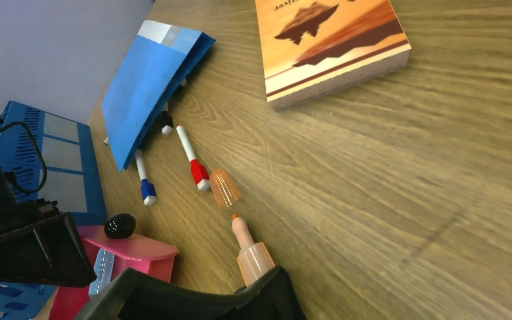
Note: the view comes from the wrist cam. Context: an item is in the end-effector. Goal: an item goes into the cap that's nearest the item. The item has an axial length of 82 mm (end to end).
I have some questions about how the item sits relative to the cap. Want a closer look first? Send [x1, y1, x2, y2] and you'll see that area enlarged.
[170, 170, 270, 270]
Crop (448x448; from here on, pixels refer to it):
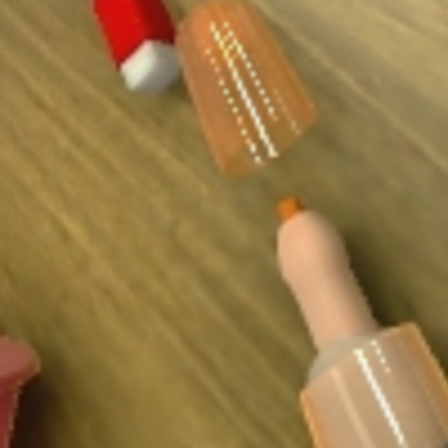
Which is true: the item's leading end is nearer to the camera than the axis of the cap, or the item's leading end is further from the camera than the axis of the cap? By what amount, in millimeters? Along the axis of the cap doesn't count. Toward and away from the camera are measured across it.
Can't tell exactly from this view: somewhere between 9.0 mm nearer and 2.0 mm further. A closer look or another angle would help.
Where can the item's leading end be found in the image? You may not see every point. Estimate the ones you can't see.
[286, 198]
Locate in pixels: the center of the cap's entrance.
[269, 143]
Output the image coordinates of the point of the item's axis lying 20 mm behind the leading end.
[326, 290]
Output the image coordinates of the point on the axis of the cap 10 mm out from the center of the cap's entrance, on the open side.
[288, 183]
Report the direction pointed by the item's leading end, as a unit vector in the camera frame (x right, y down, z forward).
[-0.45, -0.71, 0.54]
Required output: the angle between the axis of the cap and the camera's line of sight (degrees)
67.2
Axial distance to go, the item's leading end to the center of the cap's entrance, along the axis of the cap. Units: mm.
13.4 mm
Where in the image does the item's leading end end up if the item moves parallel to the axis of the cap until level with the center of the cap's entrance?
[260, 143]
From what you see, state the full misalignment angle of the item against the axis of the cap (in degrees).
2.6
